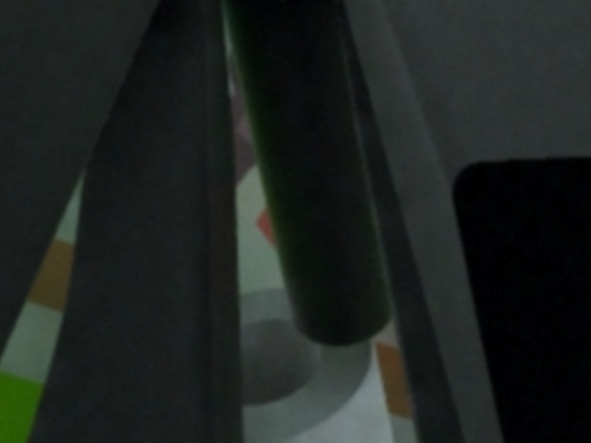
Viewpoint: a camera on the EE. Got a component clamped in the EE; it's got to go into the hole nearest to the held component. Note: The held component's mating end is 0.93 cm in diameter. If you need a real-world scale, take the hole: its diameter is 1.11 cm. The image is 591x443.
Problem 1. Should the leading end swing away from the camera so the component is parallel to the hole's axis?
No
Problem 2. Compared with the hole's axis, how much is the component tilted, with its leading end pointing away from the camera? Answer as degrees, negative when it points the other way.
6
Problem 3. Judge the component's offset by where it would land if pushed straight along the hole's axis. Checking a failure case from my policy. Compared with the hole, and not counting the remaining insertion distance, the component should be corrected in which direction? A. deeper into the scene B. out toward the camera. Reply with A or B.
A
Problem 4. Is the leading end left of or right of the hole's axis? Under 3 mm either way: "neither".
Right
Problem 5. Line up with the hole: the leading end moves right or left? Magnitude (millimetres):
Left, 8.2 mm
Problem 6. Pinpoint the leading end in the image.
(344,311)
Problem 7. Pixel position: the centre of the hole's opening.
(261,360)
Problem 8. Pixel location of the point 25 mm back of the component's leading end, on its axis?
(301,80)
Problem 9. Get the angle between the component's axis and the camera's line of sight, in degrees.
44°
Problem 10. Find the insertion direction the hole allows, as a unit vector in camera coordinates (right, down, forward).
[0.19, 0.86, 0.47]
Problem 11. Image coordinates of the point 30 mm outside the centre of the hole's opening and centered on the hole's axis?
(187,77)
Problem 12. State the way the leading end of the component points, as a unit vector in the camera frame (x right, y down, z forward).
[0.16, 0.81, 0.56]
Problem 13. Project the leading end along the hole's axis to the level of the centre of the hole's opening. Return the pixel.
(352,354)
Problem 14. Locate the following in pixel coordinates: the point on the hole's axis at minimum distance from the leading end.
(250,319)
